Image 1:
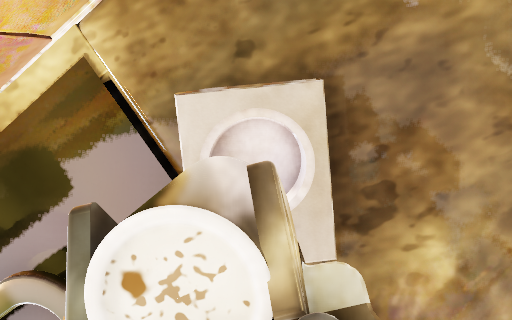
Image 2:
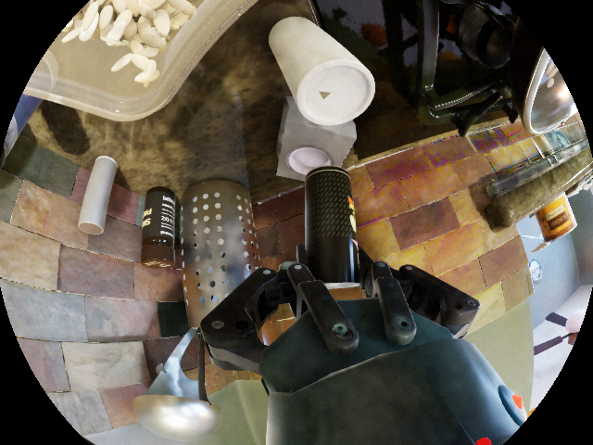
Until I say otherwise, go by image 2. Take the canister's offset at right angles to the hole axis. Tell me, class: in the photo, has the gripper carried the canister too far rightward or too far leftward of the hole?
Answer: It has carried it too far rightward.
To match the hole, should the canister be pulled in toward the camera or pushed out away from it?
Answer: Pushed out
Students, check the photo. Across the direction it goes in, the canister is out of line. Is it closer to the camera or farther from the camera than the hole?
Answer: Closer
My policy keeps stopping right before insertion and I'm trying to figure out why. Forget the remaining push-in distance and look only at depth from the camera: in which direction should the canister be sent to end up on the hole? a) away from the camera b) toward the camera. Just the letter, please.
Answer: a
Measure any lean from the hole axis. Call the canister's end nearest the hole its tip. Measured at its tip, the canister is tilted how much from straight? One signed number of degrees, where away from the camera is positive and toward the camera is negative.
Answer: -4°
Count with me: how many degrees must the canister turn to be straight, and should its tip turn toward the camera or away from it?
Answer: 4 degrees, away from the camera.
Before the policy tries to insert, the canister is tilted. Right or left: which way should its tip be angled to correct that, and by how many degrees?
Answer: Right, 7 degrees
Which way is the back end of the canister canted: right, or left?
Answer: It's canted right.
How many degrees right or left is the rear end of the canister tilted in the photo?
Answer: 7° right.
